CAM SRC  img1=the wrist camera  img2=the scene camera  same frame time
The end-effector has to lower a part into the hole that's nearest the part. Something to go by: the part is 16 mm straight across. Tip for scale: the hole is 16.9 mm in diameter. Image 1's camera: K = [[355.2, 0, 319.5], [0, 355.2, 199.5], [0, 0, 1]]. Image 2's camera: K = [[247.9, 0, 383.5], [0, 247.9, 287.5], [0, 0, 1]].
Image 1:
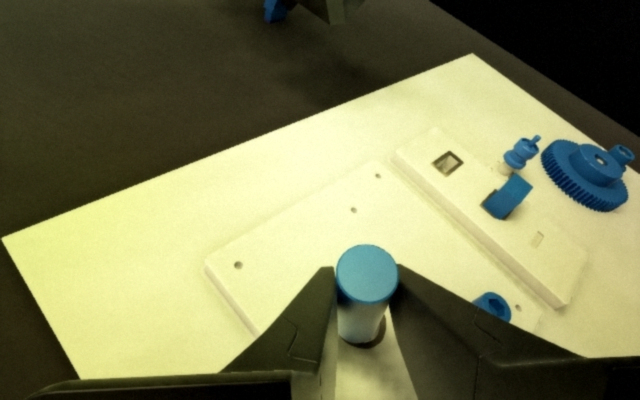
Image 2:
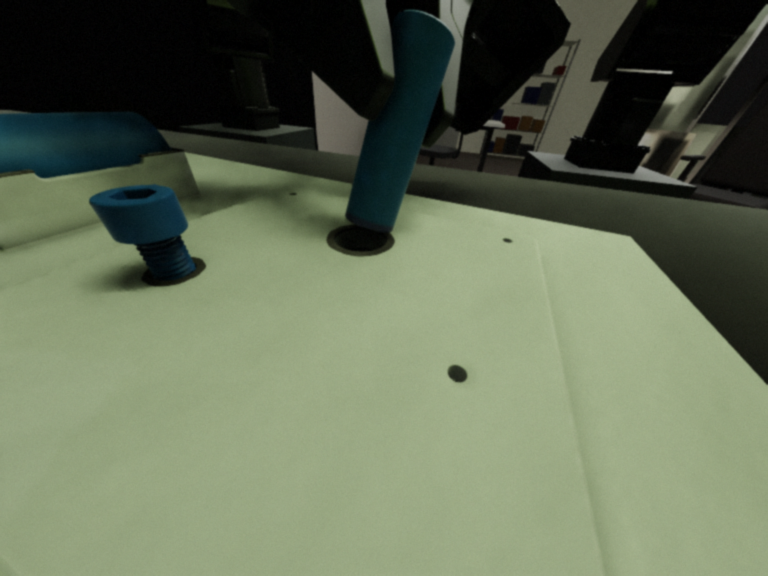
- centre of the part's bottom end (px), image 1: (355, 320)
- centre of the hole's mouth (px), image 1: (360, 319)
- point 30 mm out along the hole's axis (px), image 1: (395, 287)
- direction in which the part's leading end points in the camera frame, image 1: [0.02, 0.54, 0.84]
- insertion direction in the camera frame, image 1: [-0.29, 0.59, 0.75]
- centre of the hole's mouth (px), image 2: (360, 238)
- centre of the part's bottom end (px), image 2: (368, 224)
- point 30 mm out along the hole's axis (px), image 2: (361, 128)
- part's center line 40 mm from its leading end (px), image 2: (411, 76)
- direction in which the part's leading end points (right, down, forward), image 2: [-0.31, 0.87, 0.40]
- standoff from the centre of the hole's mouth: 4 mm
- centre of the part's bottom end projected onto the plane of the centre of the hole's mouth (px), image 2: (368, 234)
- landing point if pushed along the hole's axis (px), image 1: (352, 323)

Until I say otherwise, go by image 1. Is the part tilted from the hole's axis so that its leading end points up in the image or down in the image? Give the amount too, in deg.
up, 6 deg

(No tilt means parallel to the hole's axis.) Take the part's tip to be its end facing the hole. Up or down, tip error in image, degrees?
Up 6°

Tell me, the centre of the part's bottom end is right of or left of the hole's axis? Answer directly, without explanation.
left

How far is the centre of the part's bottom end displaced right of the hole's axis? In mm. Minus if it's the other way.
-3

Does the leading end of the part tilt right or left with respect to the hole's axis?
right

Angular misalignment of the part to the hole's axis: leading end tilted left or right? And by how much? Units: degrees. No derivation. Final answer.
right, 18 deg

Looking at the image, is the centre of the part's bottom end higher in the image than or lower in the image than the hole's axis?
lower

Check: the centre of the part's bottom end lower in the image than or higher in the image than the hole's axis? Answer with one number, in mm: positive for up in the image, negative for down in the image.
-2

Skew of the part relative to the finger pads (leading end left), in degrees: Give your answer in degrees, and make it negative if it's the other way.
0

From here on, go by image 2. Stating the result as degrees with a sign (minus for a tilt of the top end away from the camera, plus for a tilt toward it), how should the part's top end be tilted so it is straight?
+12°

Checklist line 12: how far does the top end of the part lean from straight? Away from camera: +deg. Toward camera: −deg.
12°
